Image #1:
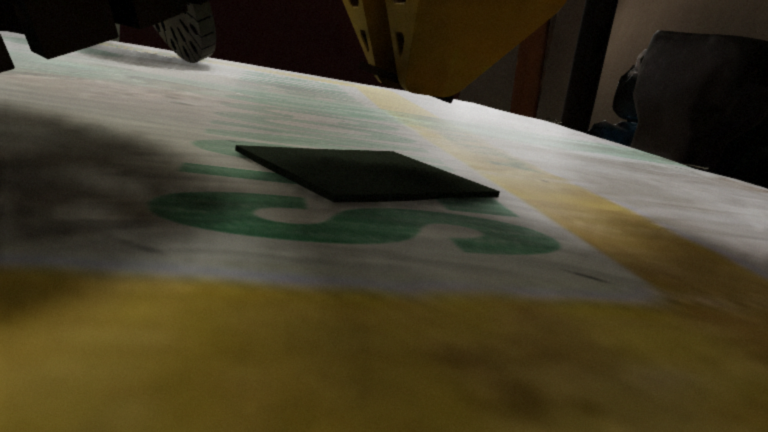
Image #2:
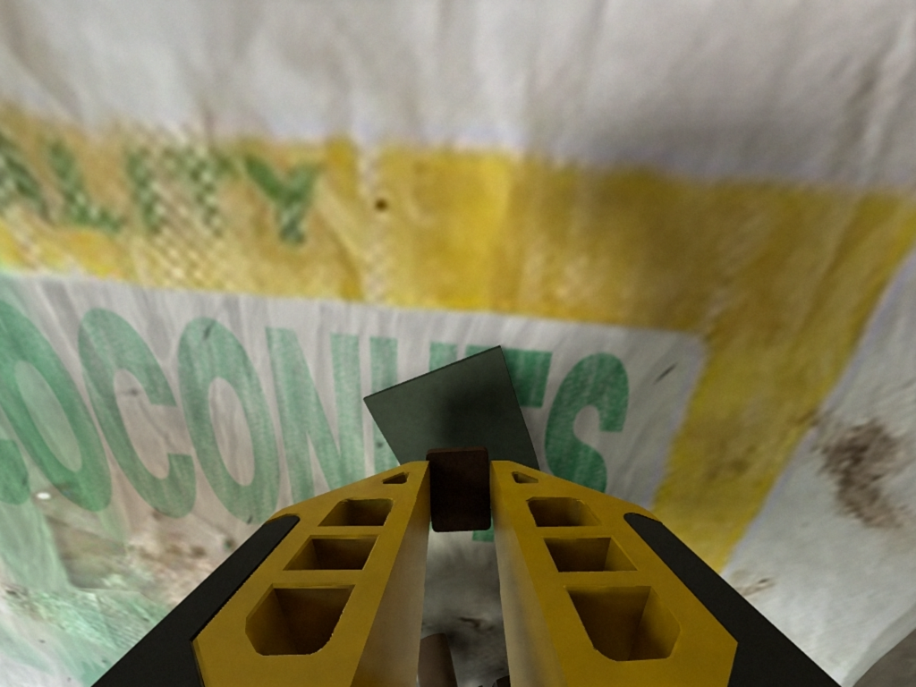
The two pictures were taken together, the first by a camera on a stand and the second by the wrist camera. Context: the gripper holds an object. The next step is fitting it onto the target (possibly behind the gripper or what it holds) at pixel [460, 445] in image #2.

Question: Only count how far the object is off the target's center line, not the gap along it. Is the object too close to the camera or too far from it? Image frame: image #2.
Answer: Too close
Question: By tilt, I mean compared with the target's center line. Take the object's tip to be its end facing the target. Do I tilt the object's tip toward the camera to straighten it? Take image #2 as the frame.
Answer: Yes.
